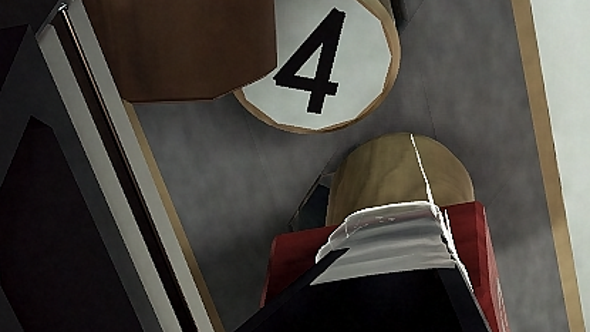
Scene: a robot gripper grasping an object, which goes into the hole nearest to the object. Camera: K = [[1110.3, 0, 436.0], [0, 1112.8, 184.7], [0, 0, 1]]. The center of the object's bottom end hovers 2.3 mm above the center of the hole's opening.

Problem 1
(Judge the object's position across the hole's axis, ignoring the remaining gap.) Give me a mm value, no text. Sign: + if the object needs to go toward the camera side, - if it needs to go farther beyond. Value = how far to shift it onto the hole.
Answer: -11
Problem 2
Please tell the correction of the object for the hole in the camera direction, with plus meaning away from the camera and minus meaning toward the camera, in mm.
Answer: +11 mm
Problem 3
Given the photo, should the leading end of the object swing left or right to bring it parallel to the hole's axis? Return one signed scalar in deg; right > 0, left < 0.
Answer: -7
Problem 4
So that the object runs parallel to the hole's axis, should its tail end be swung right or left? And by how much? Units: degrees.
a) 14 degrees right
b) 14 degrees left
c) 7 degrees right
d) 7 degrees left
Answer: c
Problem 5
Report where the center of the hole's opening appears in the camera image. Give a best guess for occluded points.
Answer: (373, 234)
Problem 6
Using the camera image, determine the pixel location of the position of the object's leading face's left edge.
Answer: (337, 192)
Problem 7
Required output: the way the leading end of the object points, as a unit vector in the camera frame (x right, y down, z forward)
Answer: [-0.01, -0.54, 0.84]
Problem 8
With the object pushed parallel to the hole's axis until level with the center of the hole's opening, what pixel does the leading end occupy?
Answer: (400, 178)
